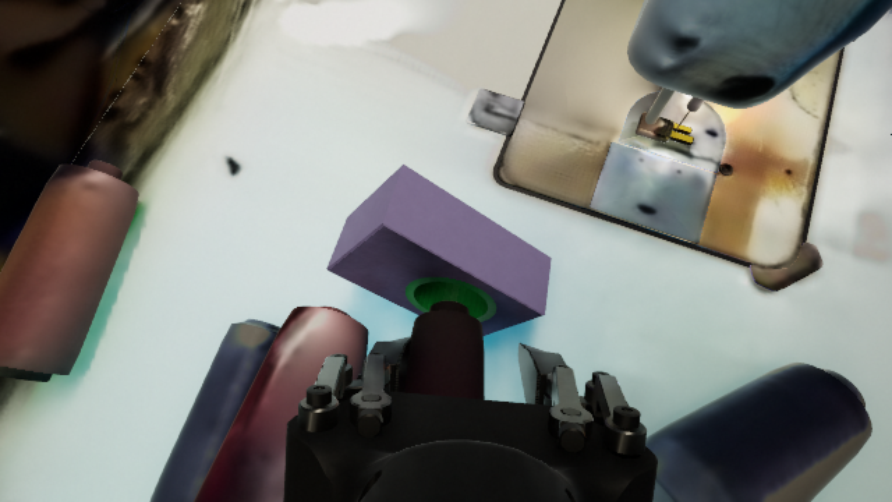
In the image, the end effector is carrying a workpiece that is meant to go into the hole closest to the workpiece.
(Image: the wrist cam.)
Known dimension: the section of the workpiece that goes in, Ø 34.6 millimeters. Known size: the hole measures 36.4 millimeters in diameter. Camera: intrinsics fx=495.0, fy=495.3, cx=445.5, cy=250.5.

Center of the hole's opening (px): [450, 301]
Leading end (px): [449, 308]
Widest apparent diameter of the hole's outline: 76 px
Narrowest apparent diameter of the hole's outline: 34 px
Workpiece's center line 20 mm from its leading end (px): [446, 348]
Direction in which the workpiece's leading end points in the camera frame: [0.07, -0.83, 0.55]
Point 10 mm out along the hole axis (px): [446, 320]
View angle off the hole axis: 63°
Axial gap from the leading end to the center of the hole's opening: 3.7 mm
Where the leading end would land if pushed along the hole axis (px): [451, 301]
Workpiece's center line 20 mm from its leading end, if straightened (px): [440, 347]
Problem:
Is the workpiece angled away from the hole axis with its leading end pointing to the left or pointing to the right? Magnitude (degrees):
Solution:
Left, 8°
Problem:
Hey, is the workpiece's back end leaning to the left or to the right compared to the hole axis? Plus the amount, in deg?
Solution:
Right, 8°
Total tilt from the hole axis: 8°
